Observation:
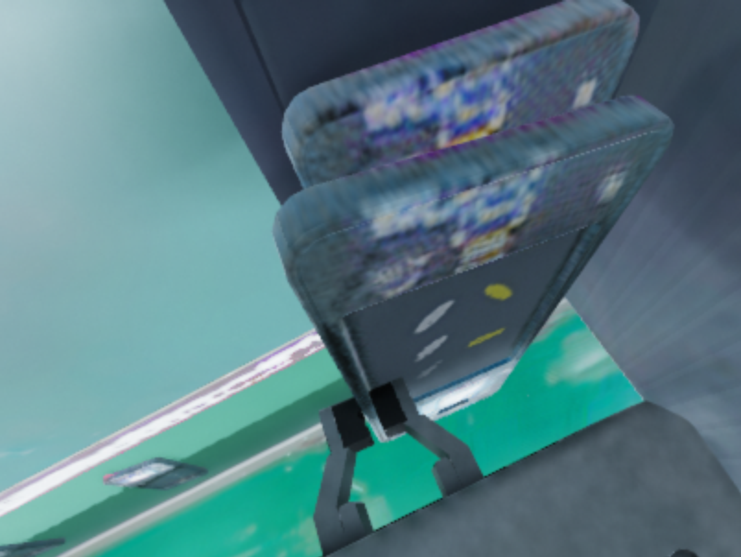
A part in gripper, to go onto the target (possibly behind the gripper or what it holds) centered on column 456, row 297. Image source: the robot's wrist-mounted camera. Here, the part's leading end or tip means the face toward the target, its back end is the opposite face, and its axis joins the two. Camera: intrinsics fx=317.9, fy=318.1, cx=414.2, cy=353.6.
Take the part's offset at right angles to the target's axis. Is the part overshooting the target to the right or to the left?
left
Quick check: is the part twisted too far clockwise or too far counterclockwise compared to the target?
clockwise
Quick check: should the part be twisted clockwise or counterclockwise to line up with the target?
counterclockwise
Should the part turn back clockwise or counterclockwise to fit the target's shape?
counterclockwise
